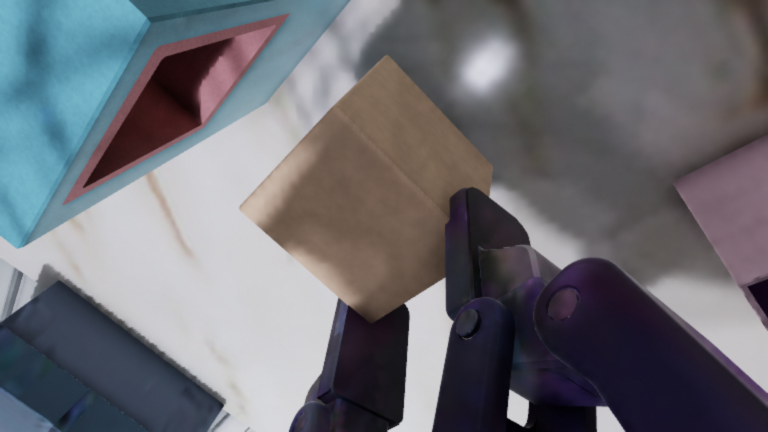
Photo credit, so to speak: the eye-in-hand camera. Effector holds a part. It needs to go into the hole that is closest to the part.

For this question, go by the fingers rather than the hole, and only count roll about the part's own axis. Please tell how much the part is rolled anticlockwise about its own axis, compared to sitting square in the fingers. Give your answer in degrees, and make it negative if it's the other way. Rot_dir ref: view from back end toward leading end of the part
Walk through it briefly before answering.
Across its leading end, its midline runs from [276, 169] to [365, 74]
Square in the fingers, that would run from [276, 168] to [364, 75]
So it's rolled about 1° clockwise
So: -1
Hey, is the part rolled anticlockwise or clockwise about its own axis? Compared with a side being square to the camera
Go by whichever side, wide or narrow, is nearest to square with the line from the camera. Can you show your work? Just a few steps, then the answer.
Across its leading end, its midline runs from [276, 169] to [365, 74]
Square to the camera, that would run from [265, 179] to [368, 71]
So it's rolled about 30° anticlockwise
So: Anticlockwise
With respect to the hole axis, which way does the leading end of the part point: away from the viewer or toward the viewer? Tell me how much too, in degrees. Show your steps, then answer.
Leading end at [317, 125]
30 mm back along its center line: [392, 199]
If it were straight, that would be at [392, 200]
The difference has a component of 0.5 px away from the viewer
At about 0.65 px/mm, that's 0.5 / 0.65 = 0.8 mm
Its back end leans asin(0.8 / 30) = 2° that way, so its leading end points toward the viewer
So: 2 deg toward
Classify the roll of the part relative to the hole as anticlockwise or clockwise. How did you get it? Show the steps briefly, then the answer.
Across its leading end, its midline runs from [276, 169] to [365, 74]
Matched to the hole, that would run from [275, 170] to [366, 73]
So it's rolled about 2° anticlockwise
So: Anticlockwise
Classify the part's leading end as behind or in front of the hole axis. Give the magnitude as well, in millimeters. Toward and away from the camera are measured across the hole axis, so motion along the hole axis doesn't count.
4.2 mm behind
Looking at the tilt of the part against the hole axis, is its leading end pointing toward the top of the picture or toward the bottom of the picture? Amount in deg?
1 deg down
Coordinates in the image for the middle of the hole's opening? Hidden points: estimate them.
[187, 99]
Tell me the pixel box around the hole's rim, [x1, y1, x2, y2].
[81, 24, 276, 189]
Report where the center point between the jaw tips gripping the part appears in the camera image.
[426, 254]
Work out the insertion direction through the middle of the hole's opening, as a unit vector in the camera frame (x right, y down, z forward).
[-0.70, -0.69, -0.19]
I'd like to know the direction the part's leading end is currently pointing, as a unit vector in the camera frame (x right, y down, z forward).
[-0.71, -0.68, -0.21]
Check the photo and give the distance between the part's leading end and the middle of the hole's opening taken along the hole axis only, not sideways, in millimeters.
27.5
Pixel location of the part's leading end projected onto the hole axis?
[267, 175]
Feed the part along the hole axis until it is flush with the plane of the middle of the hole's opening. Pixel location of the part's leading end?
[242, 51]
